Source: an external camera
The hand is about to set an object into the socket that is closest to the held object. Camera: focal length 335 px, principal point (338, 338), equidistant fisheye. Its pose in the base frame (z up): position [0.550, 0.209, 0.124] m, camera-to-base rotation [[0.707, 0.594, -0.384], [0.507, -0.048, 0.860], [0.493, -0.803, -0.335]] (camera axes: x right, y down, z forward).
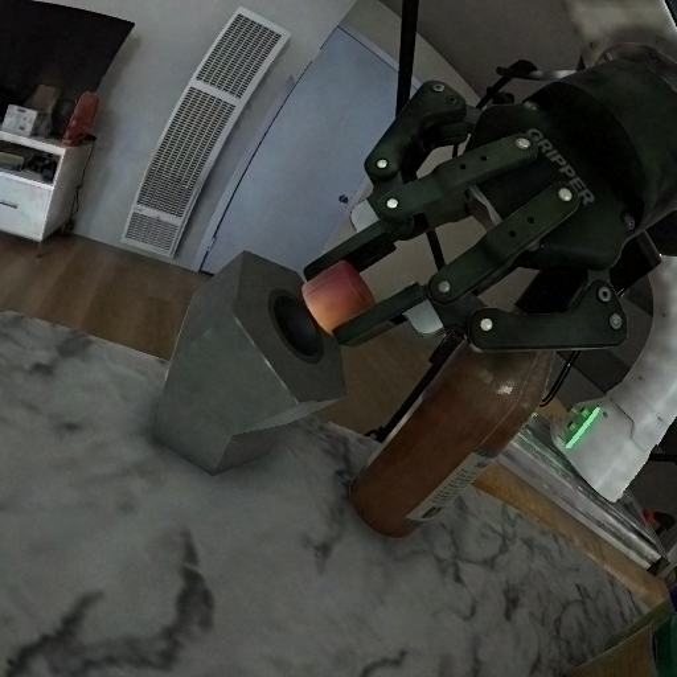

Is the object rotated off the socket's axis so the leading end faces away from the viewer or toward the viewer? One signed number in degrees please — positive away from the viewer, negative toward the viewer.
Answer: -4.4
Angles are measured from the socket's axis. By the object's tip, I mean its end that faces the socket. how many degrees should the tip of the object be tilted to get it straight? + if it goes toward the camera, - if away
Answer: -4.4°
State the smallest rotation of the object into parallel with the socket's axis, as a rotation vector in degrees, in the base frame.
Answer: [3, 3, -2]
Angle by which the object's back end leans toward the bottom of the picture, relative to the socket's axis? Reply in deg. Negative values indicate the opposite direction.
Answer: -1.4
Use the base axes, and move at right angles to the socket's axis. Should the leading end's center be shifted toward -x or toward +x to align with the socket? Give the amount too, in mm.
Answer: +x, 0.4 mm
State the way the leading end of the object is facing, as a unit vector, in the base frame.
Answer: [-0.40, -0.17, -0.90]
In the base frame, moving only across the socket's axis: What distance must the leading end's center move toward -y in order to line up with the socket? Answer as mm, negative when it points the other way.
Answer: 0.6
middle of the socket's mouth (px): (297, 325)
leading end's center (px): (321, 310)
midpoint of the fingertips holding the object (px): (326, 309)
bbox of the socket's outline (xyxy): [274, 295, 318, 356]
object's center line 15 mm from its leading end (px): (351, 290)
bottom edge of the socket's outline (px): (315, 354)
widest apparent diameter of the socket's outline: 68 px
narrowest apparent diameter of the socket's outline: 31 px
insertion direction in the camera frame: [-0.81, 0.45, 0.38]
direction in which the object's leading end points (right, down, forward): [-0.81, 0.49, 0.31]
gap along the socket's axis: 12.3 mm
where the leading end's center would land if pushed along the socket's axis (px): (297, 324)
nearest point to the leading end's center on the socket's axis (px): (320, 310)
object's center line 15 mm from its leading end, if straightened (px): (351, 291)
